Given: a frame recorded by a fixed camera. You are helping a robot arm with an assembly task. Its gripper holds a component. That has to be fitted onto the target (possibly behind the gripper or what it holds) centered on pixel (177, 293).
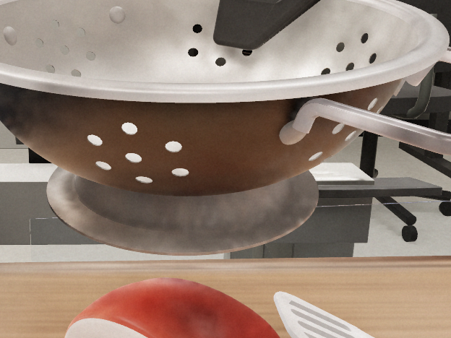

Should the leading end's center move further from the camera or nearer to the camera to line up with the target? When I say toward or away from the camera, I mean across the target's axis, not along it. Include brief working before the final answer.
Leading end at [180, 184], target at [177, 293]
Gap along the axis ≈ 28.4 mm
Pushed straight on, it lands at [177, 298]
Its miss has a component of 4.5 px nearer to the camera
Scale that way ≈ 1.9 px/mm
Offset = 4.5 / 1.9 = 2.4 mm
Answer: further
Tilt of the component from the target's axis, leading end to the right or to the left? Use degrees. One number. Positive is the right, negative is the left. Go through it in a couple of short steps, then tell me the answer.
Leading end at [180, 184]
30 mm back along its center line: [183, 54]
If it were straight, that would be at [184, 50]
The difference has a component of 0.7 px to the left
At about 4.79 px/mm, that's 0.7 / 4.79 = 0.1 mm
Its upper end leans asin(0.1 / 30) = 0° that way
Answer: 0
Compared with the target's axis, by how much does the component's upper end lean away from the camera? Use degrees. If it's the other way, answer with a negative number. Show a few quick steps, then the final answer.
Leading end at [180, 184]
30 mm back along its center line: [183, 54]
If it were straight, that would be at [184, 50]
The difference has a component of 2.3 px nearer to the camera
At about 0.47 px/mm, that's 2.3 / 0.47 = 4.9 mm
Its upper end leans asin(4.9 / 30) = 9° that way, so its leading end points further from the camera
Answer: -9
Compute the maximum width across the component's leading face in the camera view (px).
271
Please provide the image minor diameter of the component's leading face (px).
123
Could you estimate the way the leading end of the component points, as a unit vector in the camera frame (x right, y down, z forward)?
[0.01, 0.90, 0.44]
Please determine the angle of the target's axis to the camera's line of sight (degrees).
63
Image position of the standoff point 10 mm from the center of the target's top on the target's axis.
[178, 255]
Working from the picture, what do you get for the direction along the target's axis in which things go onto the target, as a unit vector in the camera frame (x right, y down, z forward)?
[0.00, 0.96, 0.29]
